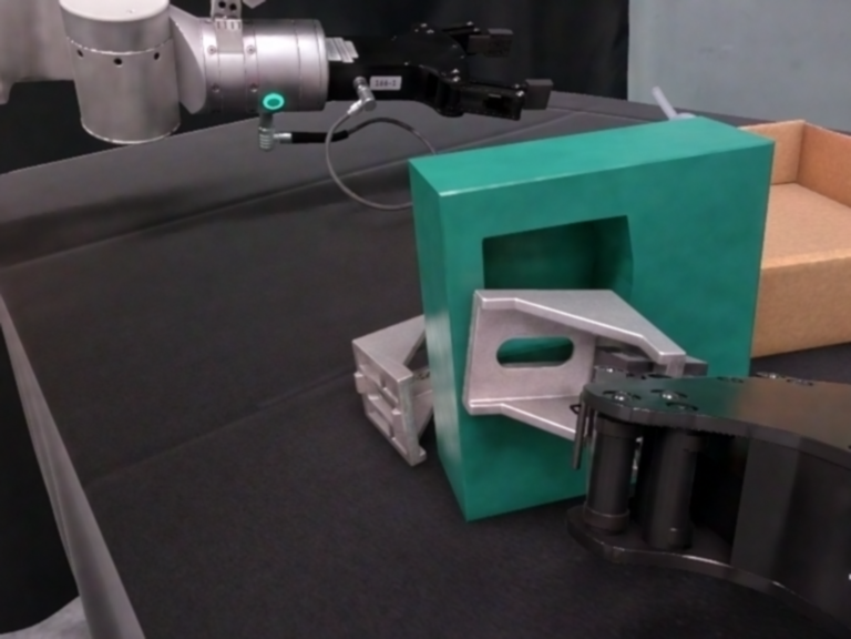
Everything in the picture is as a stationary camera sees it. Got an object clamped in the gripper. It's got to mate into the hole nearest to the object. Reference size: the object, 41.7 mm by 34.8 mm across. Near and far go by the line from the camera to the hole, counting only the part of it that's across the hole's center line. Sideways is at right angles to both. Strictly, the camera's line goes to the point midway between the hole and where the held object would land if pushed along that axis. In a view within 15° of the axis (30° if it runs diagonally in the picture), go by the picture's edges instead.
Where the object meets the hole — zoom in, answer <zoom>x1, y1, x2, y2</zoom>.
<zoom>340, 120, 760, 540</zoom>
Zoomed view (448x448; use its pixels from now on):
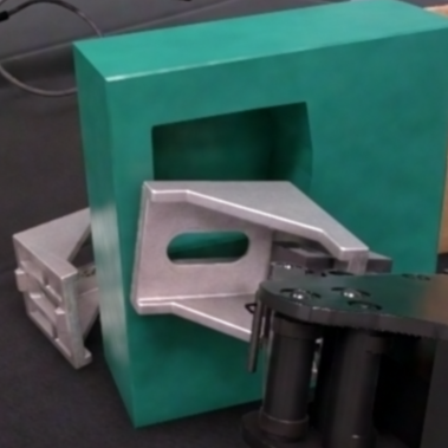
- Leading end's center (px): [208, 237]
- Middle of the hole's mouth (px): [234, 178]
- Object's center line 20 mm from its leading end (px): [237, 274]
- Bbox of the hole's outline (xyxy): [150, 98, 314, 255]
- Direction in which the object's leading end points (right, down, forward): [-0.22, -0.42, 0.88]

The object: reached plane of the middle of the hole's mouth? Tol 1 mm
Yes
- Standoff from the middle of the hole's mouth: 0.5 mm
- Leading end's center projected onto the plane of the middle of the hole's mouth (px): [207, 236]

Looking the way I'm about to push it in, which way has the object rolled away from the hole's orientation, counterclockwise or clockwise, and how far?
Clockwise, 9°.

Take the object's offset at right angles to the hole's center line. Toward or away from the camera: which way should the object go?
Toward the camera

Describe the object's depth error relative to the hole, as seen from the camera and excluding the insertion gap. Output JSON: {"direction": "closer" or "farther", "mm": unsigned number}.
{"direction": "farther", "mm": 7.9}

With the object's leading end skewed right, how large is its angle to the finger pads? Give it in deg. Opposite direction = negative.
0

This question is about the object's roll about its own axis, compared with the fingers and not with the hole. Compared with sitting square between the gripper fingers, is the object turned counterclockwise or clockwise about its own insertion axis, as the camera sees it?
Counterclockwise

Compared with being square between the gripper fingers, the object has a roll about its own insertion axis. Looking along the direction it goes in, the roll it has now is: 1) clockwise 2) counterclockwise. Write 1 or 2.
2
